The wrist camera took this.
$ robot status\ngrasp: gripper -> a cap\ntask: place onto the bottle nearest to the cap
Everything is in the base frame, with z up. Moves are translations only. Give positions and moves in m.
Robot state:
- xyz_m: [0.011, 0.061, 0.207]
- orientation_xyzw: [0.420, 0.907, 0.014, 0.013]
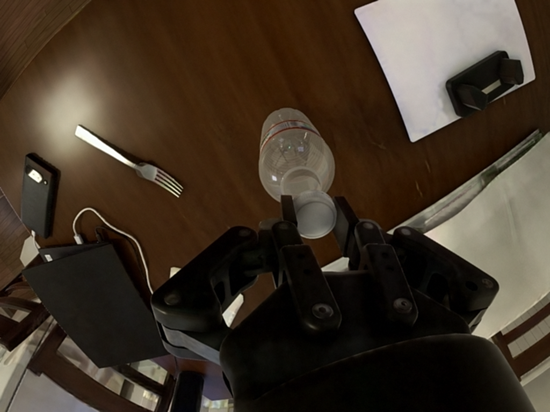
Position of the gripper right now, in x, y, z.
[0.011, 0.061, 0.207]
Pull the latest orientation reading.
[0.420, 0.907, 0.014, 0.013]
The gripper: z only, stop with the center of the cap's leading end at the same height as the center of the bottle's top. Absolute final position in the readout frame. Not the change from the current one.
[0.011, 0.061, 0.190]
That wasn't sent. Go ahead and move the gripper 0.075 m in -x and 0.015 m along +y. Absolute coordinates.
[-0.064, 0.076, 0.207]
